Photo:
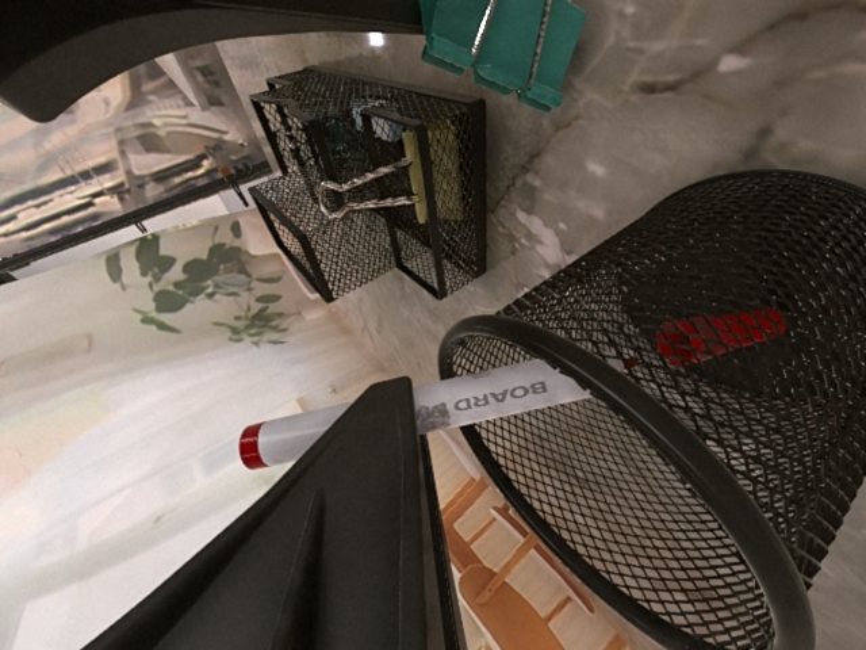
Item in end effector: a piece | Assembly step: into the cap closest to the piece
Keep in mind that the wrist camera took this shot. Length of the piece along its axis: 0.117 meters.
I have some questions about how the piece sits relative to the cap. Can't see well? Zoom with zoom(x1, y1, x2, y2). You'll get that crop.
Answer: zoom(510, 230, 790, 510)
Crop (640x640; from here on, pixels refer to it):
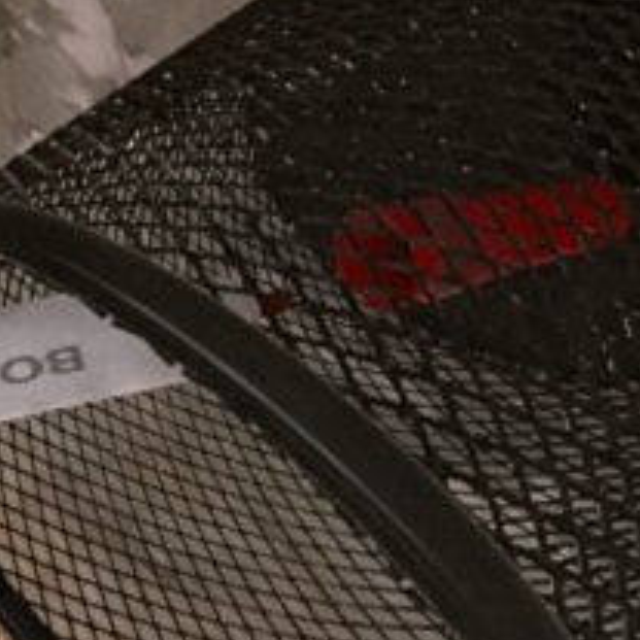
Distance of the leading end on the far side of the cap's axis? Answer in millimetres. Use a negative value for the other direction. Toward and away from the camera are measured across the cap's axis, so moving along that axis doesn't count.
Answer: -4.4
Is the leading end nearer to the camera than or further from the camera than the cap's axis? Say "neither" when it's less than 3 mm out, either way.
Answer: nearer
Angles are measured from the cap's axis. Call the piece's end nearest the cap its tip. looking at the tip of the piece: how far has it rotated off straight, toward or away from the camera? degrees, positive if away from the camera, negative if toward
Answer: -8°
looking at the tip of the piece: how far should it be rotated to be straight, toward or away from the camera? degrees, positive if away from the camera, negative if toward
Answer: +8°
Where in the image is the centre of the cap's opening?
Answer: (373, 259)
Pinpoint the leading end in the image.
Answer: (294, 298)
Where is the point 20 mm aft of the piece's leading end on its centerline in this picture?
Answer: (137, 333)
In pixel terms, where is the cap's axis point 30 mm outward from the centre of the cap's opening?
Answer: (165, 303)
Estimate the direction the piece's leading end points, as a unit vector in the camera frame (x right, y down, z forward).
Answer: [0.97, -0.23, -0.03]
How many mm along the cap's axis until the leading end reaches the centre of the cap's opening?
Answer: 15.8 mm
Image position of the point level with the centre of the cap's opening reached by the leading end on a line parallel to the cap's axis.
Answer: (406, 274)
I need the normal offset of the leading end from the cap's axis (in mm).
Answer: 5.2
